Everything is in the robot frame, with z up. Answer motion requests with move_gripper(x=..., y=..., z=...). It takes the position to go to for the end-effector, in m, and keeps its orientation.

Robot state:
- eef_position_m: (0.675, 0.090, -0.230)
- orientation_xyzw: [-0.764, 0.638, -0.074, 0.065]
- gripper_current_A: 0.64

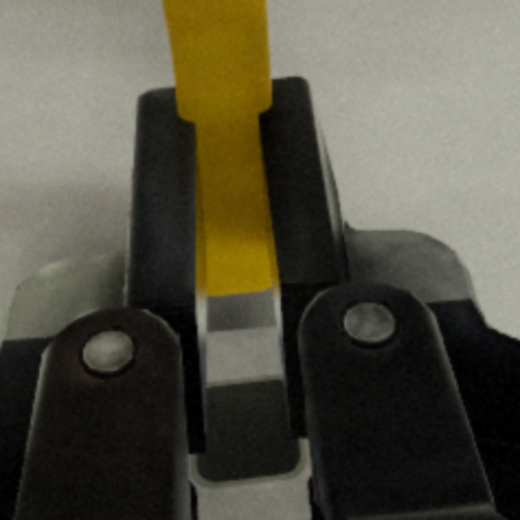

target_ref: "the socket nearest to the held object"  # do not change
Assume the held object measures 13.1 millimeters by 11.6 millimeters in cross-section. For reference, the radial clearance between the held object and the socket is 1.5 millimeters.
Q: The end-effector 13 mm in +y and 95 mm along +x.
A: move_gripper(x=0.770, y=0.103, z=-0.230)
